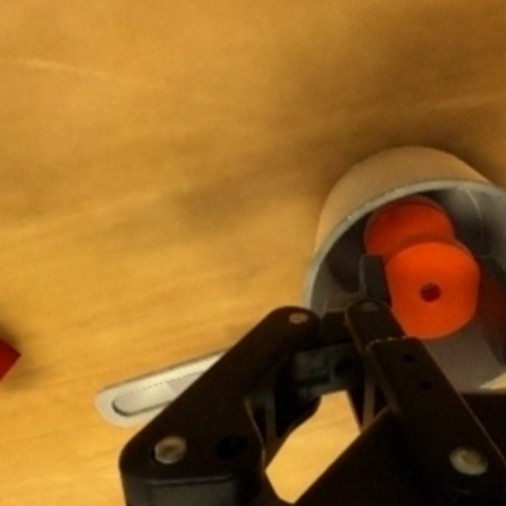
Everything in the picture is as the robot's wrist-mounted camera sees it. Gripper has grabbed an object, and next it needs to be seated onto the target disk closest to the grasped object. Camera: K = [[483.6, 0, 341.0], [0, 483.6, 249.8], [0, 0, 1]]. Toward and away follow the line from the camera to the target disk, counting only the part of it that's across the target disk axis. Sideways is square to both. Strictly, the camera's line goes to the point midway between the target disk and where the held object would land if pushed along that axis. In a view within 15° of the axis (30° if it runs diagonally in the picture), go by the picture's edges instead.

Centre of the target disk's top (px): (410, 244)
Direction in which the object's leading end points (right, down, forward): [-0.02, -0.37, 0.93]
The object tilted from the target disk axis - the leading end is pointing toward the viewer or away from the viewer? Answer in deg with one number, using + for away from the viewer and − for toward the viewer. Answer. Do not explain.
6
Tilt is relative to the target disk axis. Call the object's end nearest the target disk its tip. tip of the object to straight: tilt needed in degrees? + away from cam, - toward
-6°
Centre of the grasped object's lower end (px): (424, 279)
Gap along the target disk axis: 28.7 mm
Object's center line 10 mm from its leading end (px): (430, 292)
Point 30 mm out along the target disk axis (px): (425, 282)
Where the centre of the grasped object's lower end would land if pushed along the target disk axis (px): (410, 244)
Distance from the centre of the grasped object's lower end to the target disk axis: 0.2 mm
